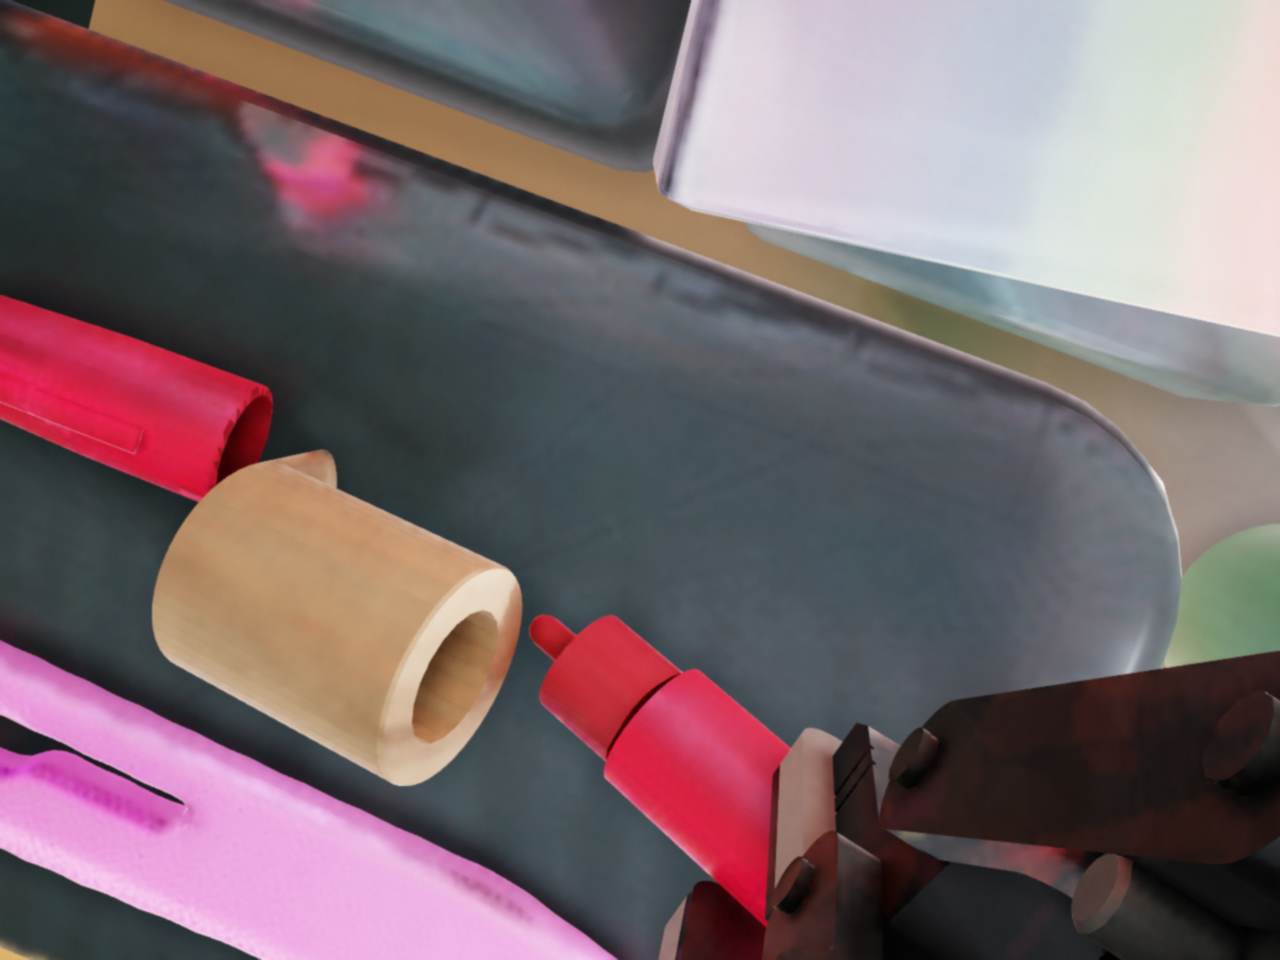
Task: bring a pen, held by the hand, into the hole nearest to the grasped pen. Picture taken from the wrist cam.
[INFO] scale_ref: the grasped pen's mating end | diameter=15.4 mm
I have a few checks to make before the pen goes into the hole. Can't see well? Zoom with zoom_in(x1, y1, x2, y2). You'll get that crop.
zoom_in(250, 250, 860, 860)
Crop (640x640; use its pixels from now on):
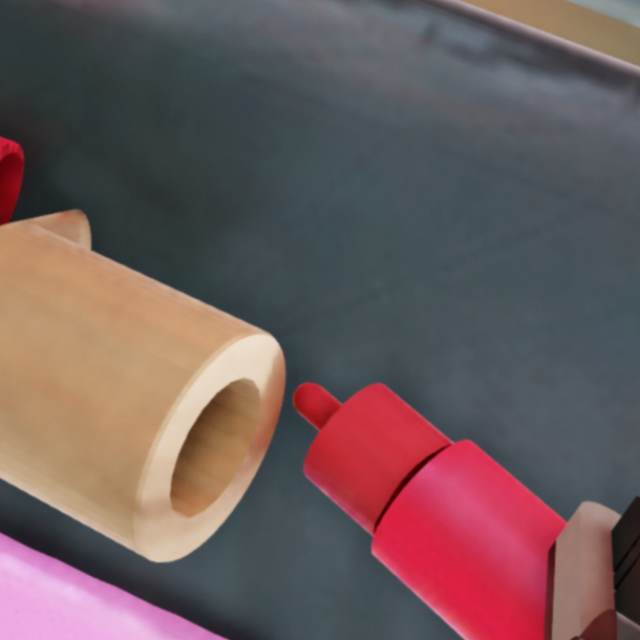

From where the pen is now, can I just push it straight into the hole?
No. Tilt the pen's back end 15° toward the top of the picture, pivoting on its leading end. Shift the pen 11.0 mm toward the bottom of the picture and 13.4 mm toward the viewer. Then push it straight in.
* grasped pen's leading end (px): [297, 389]
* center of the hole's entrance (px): [216, 448]
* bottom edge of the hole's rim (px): [181, 518]
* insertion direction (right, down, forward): [-0.86, -0.36, 0.35]
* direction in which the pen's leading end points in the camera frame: [-0.72, -0.57, 0.39]

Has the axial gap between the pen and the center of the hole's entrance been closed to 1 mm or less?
yes
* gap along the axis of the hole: 0.6 mm
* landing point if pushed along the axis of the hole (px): [294, 387]
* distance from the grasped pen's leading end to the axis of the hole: 17.3 mm
